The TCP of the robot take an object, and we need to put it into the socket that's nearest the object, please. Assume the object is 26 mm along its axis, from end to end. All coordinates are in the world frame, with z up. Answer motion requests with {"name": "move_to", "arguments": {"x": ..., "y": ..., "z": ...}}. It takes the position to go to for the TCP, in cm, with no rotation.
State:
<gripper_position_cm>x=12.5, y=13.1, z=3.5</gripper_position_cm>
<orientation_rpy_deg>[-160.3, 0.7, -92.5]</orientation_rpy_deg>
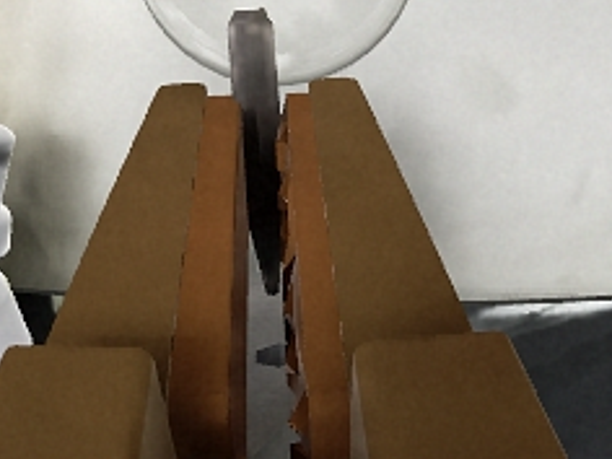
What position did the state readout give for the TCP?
x=12.5, y=13.1, z=3.5
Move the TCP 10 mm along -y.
{"name": "move_to", "arguments": {"x": 12.5, "y": 12.1, "z": 3.5}}
